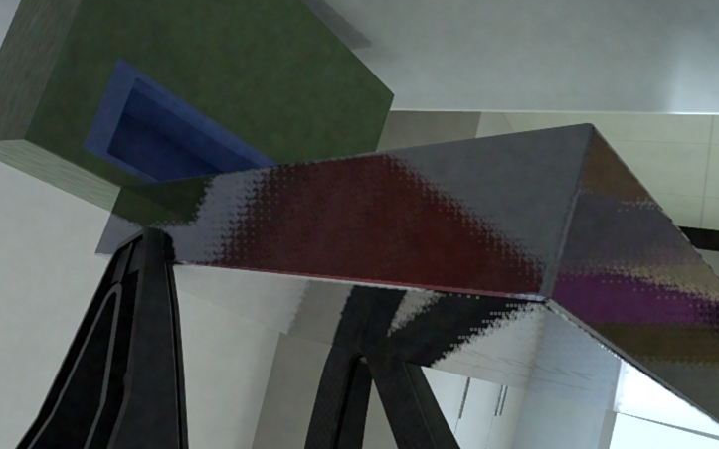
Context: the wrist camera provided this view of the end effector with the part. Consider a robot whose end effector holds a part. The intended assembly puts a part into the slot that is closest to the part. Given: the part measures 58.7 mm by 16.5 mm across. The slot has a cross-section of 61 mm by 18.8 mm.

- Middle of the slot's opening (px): (220, 173)
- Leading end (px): (214, 268)
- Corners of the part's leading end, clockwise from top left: (121, 185), (308, 279), (289, 335), (92, 255)
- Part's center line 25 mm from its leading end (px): (275, 275)
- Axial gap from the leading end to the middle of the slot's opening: 9 mm
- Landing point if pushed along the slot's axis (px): (194, 264)
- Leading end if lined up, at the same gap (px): (241, 174)
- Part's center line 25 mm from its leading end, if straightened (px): (284, 284)

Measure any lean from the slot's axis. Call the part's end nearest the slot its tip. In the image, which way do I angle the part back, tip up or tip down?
Tip up

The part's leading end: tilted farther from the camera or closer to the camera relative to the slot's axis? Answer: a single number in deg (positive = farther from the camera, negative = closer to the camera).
7

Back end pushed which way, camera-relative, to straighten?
Away from the camera.

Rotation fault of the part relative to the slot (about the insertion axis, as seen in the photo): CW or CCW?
CW

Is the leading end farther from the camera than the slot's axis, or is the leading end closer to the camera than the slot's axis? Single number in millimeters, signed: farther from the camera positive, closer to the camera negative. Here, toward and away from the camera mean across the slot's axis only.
-5

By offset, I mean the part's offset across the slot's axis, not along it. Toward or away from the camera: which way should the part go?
Away from the camera

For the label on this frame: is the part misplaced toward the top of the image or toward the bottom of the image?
Bottom

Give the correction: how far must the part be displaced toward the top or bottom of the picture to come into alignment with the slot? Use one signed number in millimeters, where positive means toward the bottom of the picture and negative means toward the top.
-24 mm
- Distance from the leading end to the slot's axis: 24 mm
